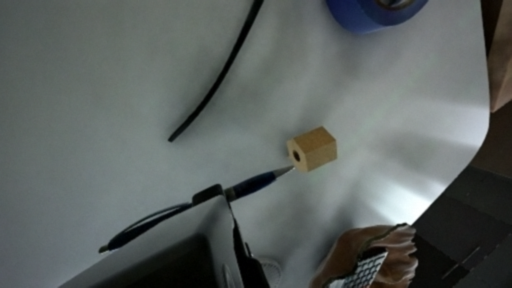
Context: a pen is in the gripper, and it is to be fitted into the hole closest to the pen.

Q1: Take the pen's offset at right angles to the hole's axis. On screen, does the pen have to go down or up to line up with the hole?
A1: Up
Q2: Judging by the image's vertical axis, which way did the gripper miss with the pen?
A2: Down
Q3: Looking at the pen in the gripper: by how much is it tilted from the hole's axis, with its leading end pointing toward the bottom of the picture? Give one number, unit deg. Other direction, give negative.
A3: 1
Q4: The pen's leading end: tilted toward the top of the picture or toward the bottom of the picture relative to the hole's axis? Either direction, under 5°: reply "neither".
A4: neither
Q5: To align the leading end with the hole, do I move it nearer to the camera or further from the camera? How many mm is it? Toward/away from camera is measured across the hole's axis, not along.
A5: Can't tell exactly from this view: somewhere between 0.0 mm and 11.0 mm further. I'd look again from closer, or from another side.
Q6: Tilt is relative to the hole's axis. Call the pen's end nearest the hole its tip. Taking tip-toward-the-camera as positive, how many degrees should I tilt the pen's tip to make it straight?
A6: 2 degrees
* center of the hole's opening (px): (296, 155)
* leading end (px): (293, 166)
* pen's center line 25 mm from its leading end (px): (266, 178)
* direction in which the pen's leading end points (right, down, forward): [0.92, -0.34, 0.20]
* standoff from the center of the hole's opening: 7.1 mm
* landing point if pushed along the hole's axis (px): (301, 163)
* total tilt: 2°
